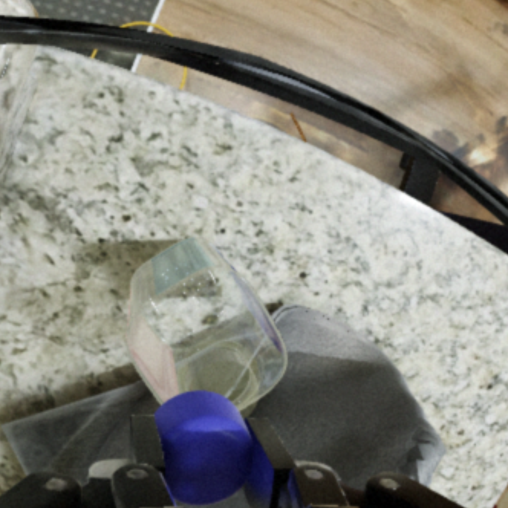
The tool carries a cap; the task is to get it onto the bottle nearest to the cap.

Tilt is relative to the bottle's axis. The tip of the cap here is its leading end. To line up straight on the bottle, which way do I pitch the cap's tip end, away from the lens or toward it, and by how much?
Away from the lens, 3°
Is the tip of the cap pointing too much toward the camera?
Yes
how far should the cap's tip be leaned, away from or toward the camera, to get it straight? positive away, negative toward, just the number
+3°
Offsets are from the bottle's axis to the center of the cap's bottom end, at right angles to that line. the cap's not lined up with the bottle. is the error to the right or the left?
to the left
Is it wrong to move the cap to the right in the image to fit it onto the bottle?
No
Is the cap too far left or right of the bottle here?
left
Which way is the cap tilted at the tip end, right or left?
Left
